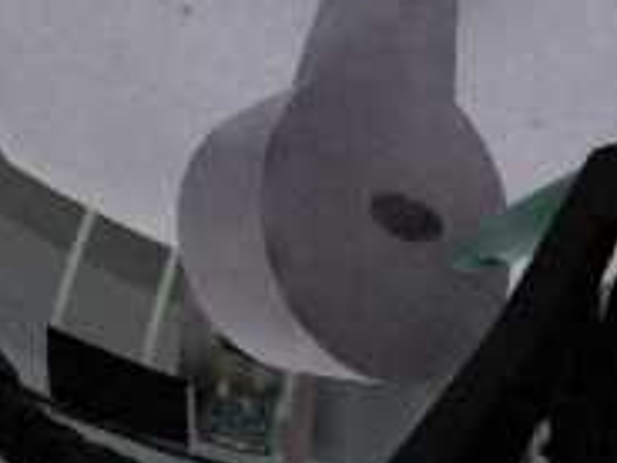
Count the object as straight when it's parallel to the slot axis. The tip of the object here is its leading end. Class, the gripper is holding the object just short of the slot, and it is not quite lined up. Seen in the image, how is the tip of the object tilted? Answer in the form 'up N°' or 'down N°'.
down 13°

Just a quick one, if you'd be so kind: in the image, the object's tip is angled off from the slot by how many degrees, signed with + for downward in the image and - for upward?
+13°

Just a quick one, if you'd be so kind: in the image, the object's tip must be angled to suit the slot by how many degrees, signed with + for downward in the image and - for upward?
-13°

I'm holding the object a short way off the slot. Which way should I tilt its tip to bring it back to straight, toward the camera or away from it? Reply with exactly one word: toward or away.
away

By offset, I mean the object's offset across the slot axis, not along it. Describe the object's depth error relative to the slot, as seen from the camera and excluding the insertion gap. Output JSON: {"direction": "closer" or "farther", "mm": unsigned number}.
{"direction": "farther", "mm": 3.6}

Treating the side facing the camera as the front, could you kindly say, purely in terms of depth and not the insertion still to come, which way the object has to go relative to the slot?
Toward the front

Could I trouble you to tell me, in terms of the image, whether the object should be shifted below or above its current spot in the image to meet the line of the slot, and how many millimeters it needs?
Above, 10.3 mm

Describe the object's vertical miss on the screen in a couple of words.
Too far down
